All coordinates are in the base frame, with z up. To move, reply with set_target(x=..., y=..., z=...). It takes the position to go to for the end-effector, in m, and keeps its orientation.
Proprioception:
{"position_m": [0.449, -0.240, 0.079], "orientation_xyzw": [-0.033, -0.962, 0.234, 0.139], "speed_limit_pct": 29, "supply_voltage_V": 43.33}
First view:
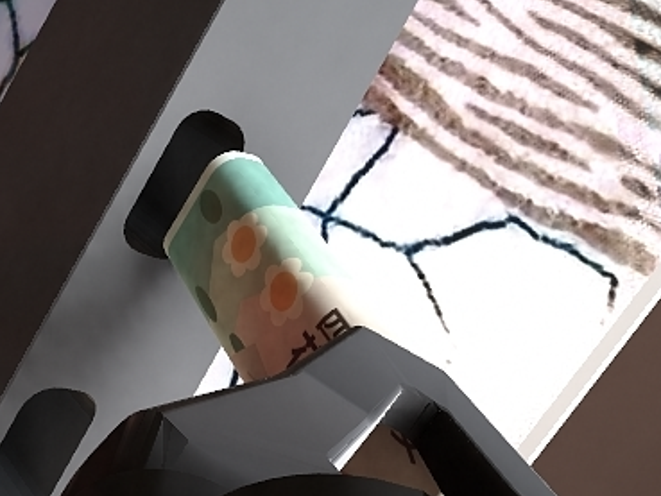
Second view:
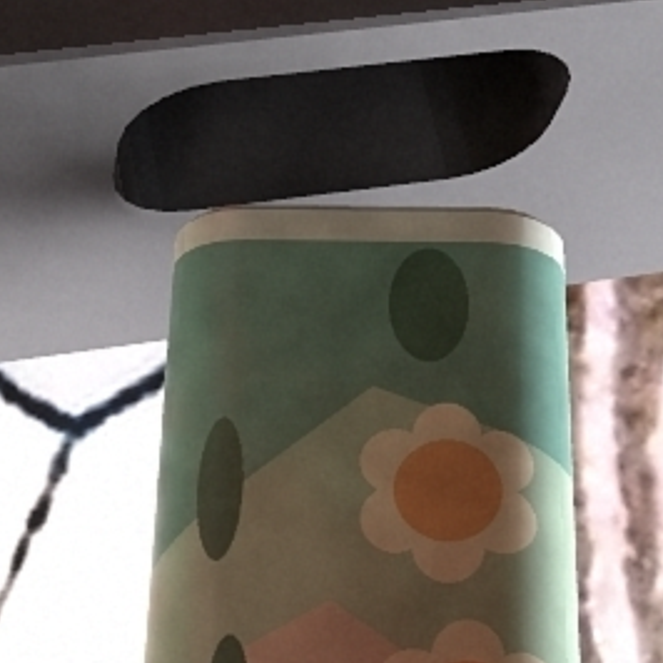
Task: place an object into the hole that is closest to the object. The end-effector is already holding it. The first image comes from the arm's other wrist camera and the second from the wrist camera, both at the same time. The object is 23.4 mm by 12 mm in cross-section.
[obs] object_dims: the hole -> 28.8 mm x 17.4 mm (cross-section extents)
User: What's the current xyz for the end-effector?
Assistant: [0.449, -0.240, 0.079]
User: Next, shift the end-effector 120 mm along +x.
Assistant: set_target(x=0.569, y=-0.240, z=0.079)
